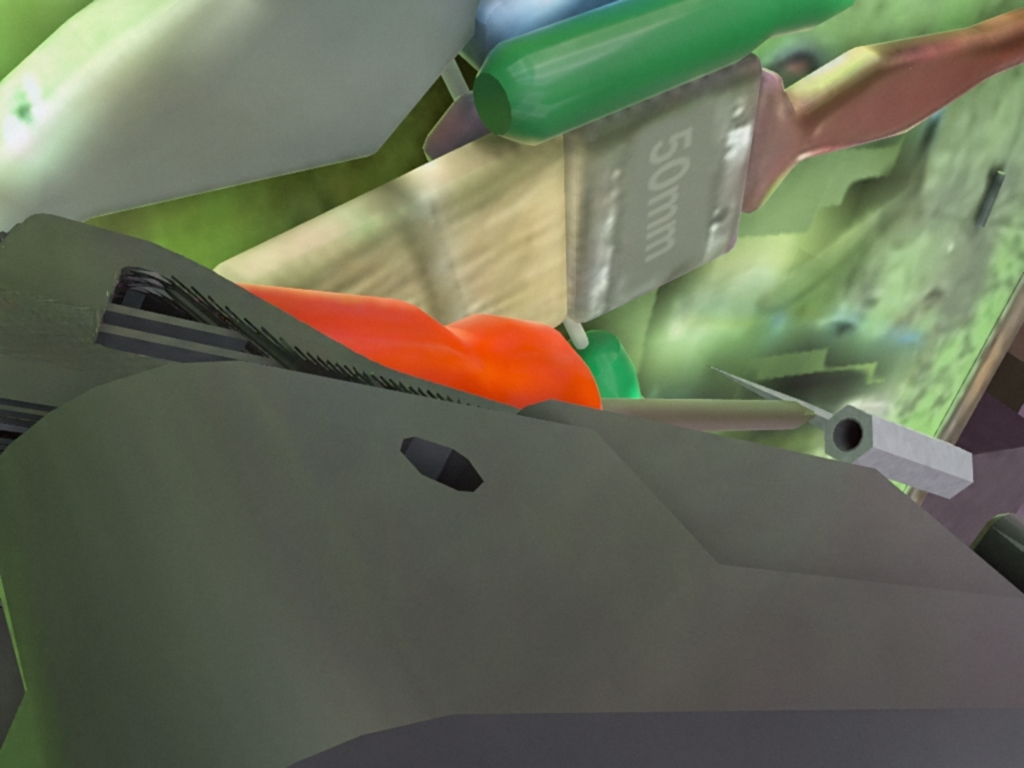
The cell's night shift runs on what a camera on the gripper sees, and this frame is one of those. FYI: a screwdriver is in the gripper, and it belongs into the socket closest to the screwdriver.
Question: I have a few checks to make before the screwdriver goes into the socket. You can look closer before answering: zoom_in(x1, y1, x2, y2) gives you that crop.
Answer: zoom_in(740, 320, 920, 500)
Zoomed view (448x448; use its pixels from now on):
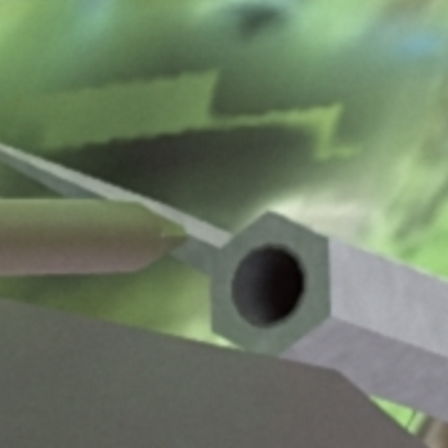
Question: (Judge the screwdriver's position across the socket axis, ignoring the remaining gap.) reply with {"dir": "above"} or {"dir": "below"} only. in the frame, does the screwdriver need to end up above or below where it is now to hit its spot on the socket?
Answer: {"dir": "below"}
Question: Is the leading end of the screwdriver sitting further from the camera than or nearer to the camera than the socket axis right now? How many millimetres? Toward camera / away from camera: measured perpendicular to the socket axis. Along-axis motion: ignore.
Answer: 2.9 mm further
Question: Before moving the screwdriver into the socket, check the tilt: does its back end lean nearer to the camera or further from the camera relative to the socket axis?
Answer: Nearer
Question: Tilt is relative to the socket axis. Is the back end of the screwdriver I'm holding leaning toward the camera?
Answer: Yes.
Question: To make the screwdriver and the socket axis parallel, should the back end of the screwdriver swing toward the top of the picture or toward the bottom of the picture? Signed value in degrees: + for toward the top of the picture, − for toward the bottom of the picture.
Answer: +9
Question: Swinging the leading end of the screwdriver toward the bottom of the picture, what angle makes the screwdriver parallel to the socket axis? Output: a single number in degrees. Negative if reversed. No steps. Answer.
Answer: +9
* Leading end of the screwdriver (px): (177, 235)
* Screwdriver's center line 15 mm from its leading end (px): (96, 236)
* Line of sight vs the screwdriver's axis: 25 degrees
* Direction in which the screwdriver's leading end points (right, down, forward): [0.64, 0.01, 0.77]
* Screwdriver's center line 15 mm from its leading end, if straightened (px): (75, 198)
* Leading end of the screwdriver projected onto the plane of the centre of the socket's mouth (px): (247, 261)
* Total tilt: 15 degrees
